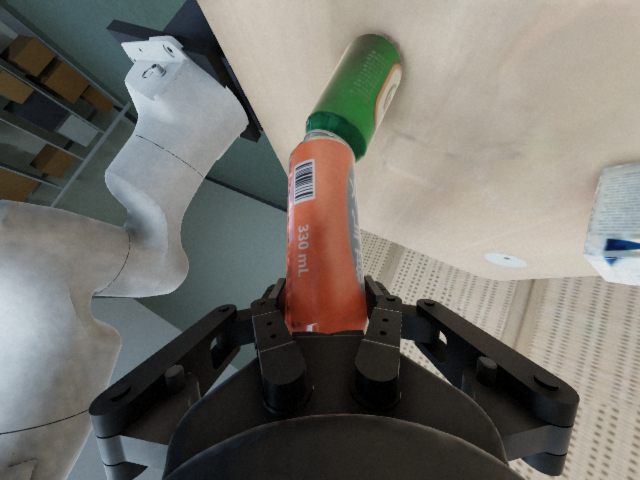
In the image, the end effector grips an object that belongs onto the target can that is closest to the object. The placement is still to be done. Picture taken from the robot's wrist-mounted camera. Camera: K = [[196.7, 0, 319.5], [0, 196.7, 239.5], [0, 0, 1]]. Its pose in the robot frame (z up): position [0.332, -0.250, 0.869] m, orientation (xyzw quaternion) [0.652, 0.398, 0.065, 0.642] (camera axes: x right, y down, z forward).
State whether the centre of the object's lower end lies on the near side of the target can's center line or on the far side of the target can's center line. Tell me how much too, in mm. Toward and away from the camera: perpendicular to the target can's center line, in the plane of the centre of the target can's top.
near side, 15.6 mm

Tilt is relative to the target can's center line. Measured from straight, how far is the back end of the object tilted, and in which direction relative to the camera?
13°, toward the camera

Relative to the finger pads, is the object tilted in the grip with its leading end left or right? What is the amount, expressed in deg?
0°

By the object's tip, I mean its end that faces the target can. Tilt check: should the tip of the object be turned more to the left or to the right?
right

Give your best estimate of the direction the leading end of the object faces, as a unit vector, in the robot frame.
[-0.27, -0.37, -0.89]

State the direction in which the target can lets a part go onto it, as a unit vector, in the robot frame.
[0.00, 0.00, -1.00]

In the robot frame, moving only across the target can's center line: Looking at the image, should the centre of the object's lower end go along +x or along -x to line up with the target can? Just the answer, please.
+x

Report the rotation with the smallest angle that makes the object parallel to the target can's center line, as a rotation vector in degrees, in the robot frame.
[22, -16, 0]
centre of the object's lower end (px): (321,156)
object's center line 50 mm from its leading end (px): (322,208)
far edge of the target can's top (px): (321,166)
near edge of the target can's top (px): (337,138)
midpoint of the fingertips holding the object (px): (325,289)
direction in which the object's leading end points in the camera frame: [-0.02, -0.96, 0.27]
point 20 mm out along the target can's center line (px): (319,171)
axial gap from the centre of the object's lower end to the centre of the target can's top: 14.8 mm
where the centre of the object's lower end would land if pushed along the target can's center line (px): (328,143)
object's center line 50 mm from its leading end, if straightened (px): (295,204)
